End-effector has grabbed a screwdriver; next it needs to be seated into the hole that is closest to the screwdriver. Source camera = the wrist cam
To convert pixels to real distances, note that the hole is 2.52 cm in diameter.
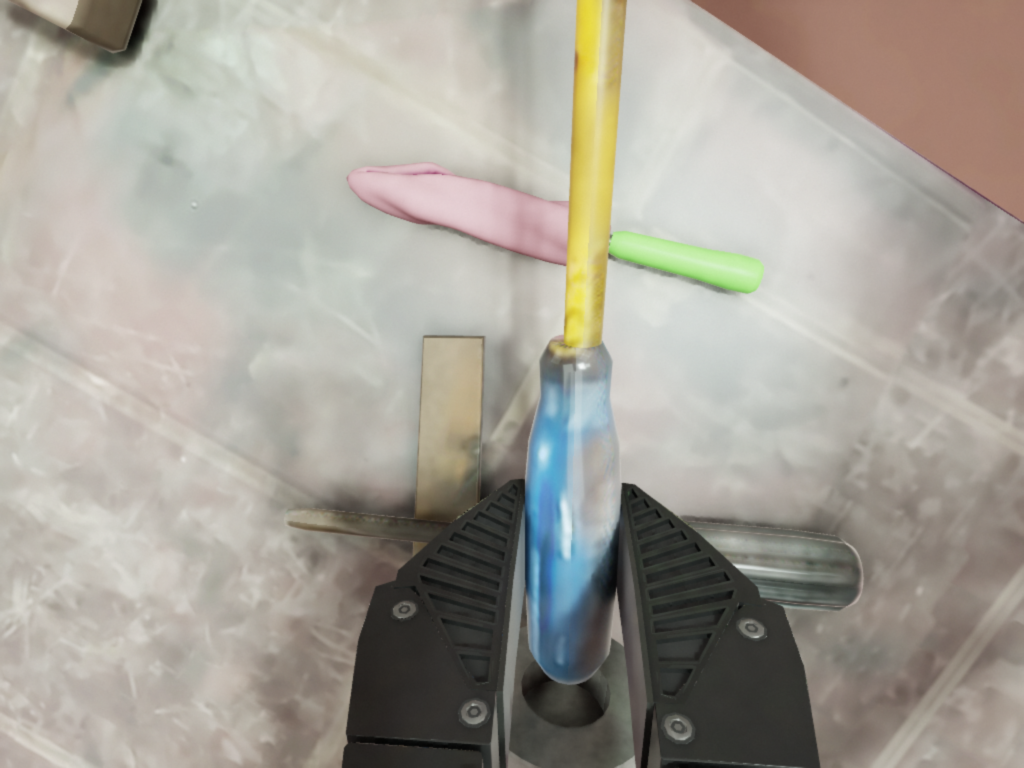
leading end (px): (568, 665)
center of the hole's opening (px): (565, 687)
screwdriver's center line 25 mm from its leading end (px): (570, 595)
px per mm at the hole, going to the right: 3.6
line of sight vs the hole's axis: 42°
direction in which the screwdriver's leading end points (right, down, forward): [0.01, 0.93, 0.36]
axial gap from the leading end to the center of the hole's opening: 5.1 mm
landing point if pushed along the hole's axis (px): (566, 678)
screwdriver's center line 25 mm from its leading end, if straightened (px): (577, 596)
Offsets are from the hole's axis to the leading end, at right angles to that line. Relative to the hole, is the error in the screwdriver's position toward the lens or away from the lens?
Away from the lens
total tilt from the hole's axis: 4°
